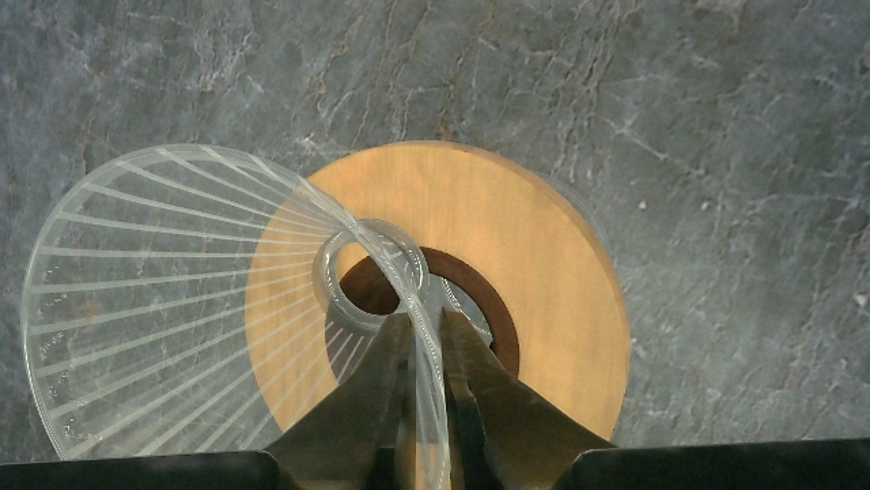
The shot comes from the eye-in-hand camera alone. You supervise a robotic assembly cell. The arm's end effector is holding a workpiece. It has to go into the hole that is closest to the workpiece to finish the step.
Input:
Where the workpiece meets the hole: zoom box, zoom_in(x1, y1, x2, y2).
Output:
zoom_in(150, 30, 610, 490)
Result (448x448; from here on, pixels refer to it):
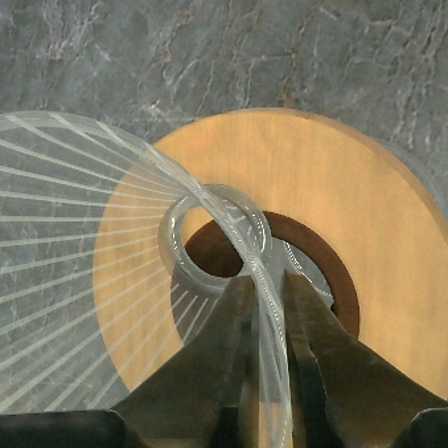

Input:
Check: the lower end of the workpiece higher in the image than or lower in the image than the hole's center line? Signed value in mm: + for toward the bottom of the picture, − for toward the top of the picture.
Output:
-22.0

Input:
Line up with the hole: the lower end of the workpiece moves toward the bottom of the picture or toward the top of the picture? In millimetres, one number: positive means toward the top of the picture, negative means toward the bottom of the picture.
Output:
-22.0

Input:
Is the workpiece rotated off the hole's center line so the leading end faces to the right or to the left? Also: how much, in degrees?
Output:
1.0° left

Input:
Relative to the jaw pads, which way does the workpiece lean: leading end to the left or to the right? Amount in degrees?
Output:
20.2° right

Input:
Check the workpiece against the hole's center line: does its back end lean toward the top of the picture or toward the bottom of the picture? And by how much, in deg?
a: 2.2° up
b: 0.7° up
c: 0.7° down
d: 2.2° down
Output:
d

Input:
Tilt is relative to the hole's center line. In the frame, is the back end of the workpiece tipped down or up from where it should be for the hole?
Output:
down
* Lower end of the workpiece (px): (220, 237)
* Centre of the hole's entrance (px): (260, 309)
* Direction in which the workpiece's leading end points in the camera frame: [0.32, -0.26, 0.91]
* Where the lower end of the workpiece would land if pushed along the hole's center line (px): (222, 236)
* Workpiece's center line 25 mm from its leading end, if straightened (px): (182, 260)
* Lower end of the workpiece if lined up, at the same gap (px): (259, 310)
